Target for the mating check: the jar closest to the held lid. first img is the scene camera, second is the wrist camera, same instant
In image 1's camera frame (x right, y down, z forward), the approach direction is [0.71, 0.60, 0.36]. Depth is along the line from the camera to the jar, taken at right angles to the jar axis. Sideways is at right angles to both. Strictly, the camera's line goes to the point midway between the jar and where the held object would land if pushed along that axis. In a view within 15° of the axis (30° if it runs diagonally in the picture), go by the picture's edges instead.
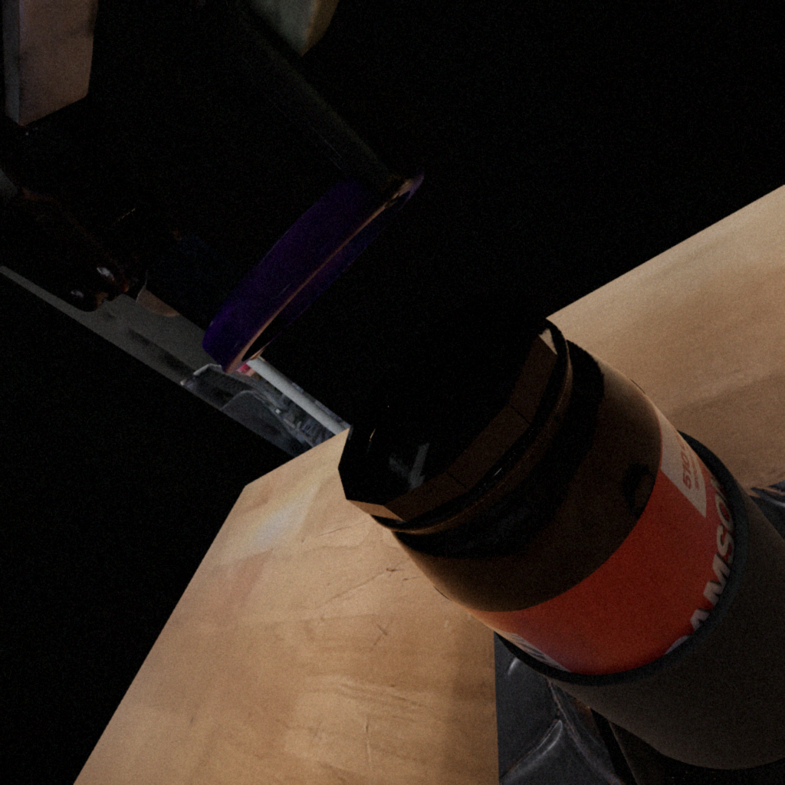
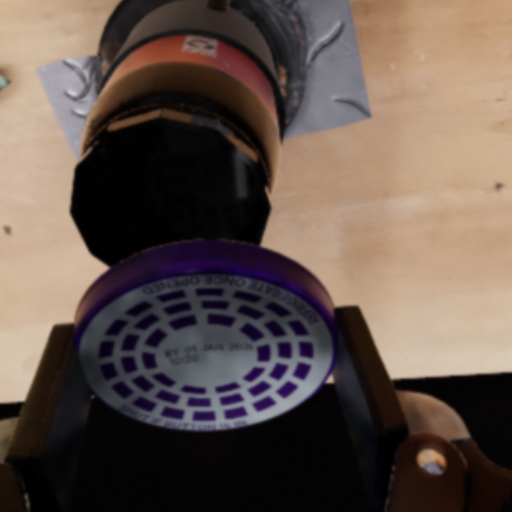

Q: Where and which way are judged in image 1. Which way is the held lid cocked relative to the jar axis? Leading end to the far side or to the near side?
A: Near side
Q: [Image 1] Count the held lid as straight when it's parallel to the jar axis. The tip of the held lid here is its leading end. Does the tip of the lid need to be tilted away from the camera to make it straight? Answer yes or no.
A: yes
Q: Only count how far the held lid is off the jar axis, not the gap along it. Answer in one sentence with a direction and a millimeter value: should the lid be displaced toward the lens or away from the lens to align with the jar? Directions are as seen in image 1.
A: It should be displaced 21 mm toward the lens.
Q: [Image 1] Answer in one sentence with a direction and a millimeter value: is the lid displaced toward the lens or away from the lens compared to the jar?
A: It is displaced 21 mm away from the lens.
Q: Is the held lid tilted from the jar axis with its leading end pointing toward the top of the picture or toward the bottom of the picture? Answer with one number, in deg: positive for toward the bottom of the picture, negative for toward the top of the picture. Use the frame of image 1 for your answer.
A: 4
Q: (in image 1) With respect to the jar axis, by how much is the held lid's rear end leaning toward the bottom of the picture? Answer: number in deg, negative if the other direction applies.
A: -4
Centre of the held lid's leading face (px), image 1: (325, 279)
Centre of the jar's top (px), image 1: (424, 389)
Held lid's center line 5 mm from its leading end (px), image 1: (311, 264)
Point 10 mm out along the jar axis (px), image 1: (393, 362)
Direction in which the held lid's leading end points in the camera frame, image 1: [0.69, 0.69, 0.22]
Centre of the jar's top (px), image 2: (169, 211)
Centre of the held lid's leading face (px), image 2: (206, 332)
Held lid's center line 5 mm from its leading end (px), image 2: (206, 349)
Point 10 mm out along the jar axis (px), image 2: (165, 230)
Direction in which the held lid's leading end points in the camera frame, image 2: [-0.03, -0.56, 0.83]
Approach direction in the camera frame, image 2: [0.03, -0.42, 0.91]
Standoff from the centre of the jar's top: 31 mm
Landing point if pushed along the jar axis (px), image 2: (211, 258)
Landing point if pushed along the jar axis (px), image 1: (411, 357)
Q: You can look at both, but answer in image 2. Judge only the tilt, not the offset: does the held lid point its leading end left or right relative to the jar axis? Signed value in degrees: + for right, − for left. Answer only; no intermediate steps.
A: -5
